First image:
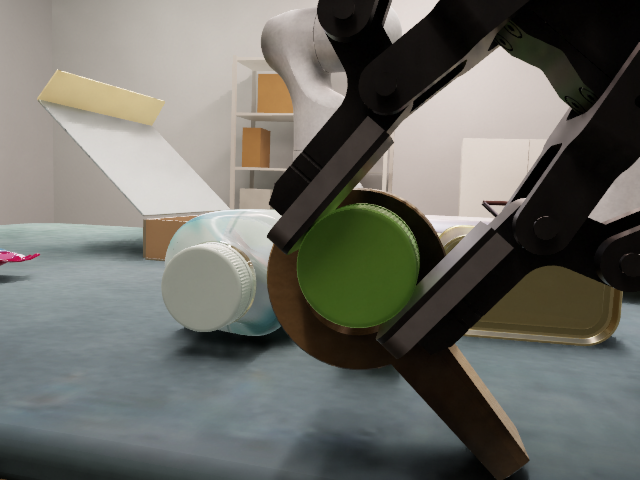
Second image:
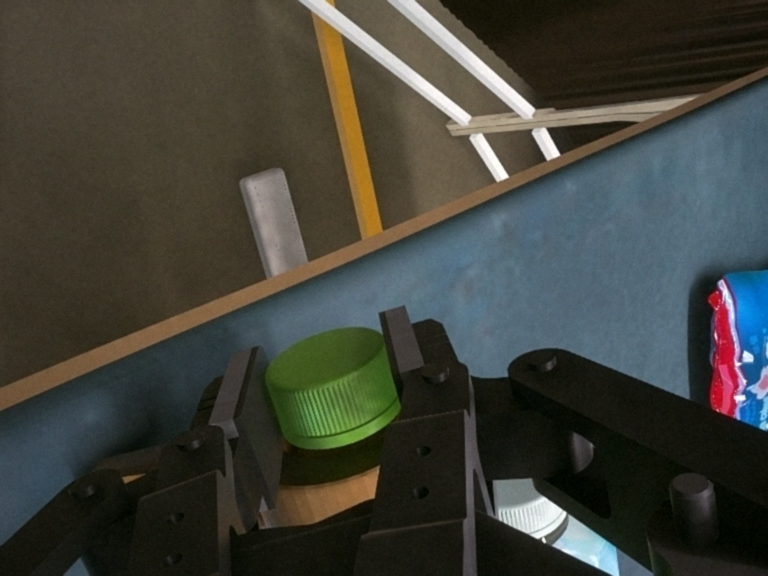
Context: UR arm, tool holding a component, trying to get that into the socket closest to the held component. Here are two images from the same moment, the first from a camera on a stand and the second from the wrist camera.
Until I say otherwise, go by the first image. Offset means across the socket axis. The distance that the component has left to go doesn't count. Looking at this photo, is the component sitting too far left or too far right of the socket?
It's sitting too far right.
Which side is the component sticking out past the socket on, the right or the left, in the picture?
right
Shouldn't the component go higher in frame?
No
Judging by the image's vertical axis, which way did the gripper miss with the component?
Up
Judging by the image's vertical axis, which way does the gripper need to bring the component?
Down
